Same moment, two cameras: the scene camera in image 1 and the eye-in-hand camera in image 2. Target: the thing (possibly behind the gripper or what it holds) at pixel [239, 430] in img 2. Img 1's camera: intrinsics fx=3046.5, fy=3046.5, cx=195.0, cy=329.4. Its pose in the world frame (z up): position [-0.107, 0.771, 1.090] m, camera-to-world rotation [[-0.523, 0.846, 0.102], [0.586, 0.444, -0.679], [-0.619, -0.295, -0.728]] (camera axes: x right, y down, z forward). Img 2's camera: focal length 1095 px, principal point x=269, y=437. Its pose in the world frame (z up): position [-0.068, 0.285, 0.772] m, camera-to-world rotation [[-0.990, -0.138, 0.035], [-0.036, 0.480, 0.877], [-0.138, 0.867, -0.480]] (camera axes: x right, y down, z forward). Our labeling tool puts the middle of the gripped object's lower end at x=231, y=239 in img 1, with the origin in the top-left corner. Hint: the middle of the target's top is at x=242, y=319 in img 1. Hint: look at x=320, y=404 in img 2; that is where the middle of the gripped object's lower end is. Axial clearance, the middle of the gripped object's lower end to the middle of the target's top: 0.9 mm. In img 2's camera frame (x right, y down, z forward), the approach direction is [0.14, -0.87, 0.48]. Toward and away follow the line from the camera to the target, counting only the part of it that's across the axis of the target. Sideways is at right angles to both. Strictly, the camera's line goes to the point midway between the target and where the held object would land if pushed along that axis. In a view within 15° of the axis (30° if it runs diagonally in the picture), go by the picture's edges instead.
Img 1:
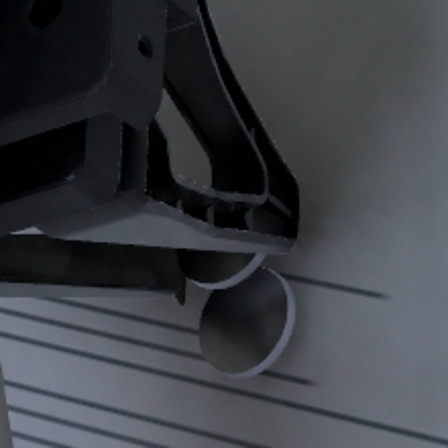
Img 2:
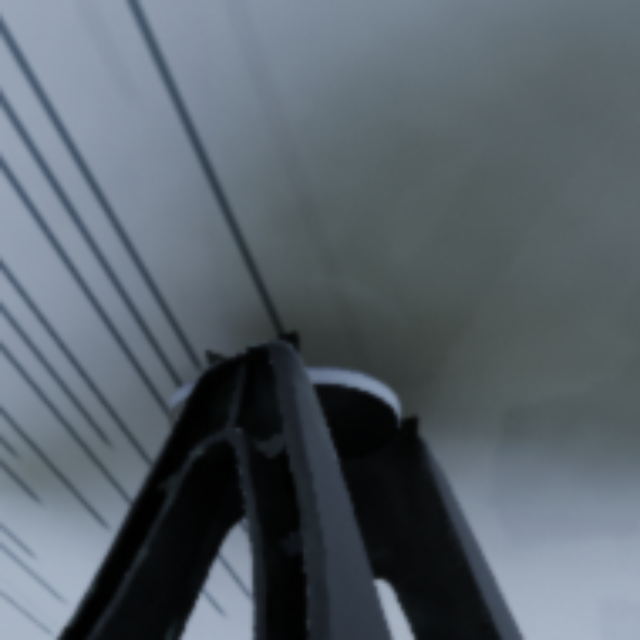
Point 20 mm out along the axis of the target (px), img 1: x=170, y=284
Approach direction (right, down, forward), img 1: [0.62, 0.30, 0.73]
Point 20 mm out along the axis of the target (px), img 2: x=215, y=565
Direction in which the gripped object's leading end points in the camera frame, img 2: [0.03, -0.87, 0.49]
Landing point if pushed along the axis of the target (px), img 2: x=321, y=398
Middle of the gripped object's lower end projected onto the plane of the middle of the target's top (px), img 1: x=235, y=241
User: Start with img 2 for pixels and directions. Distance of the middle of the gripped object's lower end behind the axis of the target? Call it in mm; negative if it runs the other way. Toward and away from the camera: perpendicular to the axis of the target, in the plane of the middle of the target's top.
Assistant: -11.6
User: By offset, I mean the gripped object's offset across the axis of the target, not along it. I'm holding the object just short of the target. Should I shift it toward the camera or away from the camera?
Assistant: I should shift it away from the camera.
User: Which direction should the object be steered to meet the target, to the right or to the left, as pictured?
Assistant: It should be steered to the left.
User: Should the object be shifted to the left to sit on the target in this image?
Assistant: Yes
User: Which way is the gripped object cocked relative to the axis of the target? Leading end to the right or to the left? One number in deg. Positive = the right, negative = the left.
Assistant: -6
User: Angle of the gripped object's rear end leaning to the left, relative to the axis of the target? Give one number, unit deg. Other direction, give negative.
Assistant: -6
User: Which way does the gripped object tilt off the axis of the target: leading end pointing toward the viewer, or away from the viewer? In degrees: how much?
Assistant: 1° away
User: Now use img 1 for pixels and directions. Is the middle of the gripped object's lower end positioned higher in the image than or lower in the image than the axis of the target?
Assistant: Higher
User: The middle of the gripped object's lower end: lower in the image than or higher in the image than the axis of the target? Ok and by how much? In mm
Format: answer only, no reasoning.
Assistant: 11.6 mm higher
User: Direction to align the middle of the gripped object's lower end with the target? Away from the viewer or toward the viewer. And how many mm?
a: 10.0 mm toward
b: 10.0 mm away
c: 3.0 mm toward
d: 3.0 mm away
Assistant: a
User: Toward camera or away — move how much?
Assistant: 10.0 mm toward the camera.
